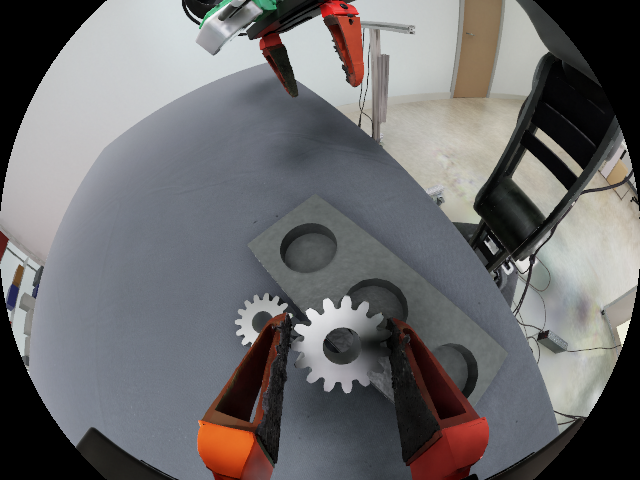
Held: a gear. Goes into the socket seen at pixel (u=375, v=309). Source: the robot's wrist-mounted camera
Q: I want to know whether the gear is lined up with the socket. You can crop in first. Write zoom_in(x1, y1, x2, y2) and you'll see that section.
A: zoom_in(240, 240, 480, 480)
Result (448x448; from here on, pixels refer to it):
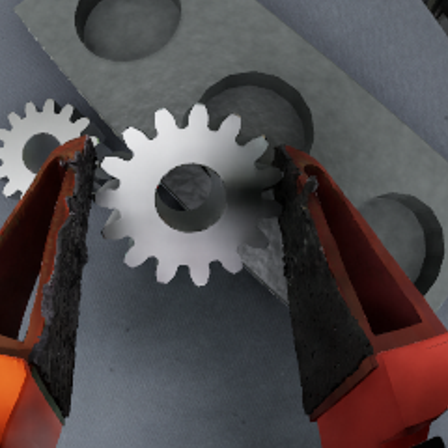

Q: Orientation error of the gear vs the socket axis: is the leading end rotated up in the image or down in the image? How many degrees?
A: Up, 14°

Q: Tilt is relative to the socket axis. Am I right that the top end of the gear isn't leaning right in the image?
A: No

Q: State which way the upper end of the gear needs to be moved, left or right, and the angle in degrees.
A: Left, 6 degrees

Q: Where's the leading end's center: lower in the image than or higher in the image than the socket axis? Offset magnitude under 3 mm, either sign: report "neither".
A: Lower

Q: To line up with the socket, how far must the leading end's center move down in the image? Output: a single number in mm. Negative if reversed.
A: -21.5
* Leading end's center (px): [183, 184]
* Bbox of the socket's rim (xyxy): [188, 72, 313, 192]
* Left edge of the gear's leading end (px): [106, 186]
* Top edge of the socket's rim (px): [246, 71]
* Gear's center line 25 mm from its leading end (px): [191, 198]
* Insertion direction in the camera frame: [0.13, 0.54, 0.83]
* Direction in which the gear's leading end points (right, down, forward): [0.02, 0.32, 0.95]
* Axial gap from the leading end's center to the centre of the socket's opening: 27.4 mm
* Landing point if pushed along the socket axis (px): [187, 194]
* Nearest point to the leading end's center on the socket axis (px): [262, 106]
